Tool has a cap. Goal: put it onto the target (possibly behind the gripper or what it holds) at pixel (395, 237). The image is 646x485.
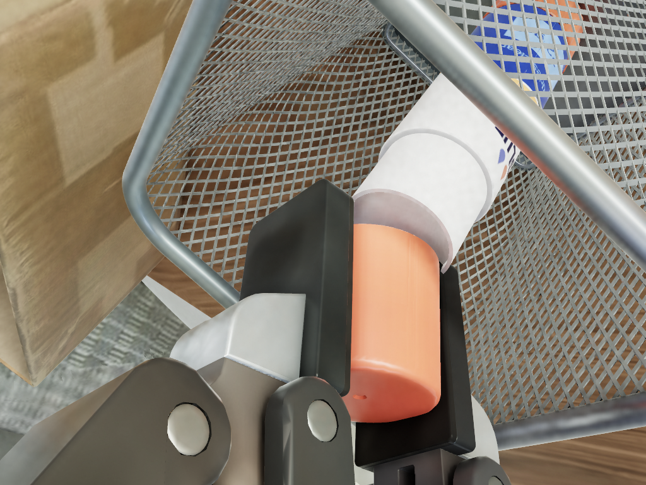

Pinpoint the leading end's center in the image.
x=366, y=264

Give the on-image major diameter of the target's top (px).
120 px

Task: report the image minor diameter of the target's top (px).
80 px

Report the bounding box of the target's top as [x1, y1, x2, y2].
[342, 188, 452, 282]

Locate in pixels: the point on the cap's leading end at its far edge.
x=344, y=296

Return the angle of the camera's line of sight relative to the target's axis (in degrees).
48 degrees

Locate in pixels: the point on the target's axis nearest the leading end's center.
x=378, y=263

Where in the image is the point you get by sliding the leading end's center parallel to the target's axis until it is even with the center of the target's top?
x=384, y=239

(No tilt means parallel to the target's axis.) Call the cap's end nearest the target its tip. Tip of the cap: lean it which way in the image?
Right

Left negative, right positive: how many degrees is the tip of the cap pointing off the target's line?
-26°

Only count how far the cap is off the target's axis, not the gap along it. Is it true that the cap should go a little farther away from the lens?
No

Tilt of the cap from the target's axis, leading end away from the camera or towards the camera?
towards

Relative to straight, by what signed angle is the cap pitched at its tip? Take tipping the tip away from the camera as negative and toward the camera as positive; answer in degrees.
+2°
